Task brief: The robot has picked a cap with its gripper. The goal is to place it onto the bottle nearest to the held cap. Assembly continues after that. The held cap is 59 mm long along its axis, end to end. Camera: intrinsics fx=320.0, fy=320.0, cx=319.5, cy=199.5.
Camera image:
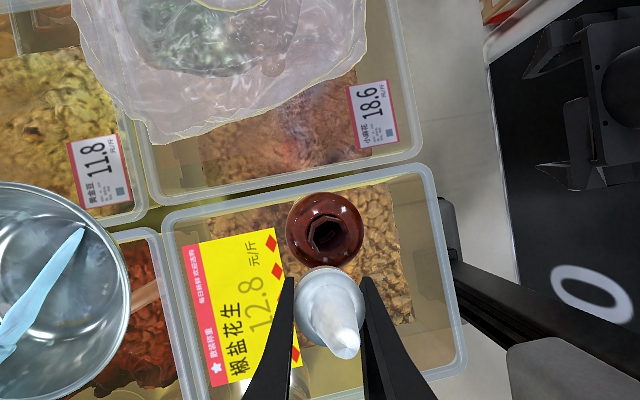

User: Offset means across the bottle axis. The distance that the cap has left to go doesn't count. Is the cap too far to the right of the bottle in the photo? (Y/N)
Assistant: N
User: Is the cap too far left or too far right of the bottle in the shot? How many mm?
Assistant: Left, 5.8 mm
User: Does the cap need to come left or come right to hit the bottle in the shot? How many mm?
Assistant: Right, 5.8 mm
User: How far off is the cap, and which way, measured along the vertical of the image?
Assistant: 20.9 mm toward the bottom
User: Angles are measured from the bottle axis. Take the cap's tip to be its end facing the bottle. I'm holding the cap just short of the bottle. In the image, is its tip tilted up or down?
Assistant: Down
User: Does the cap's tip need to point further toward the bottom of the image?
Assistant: No
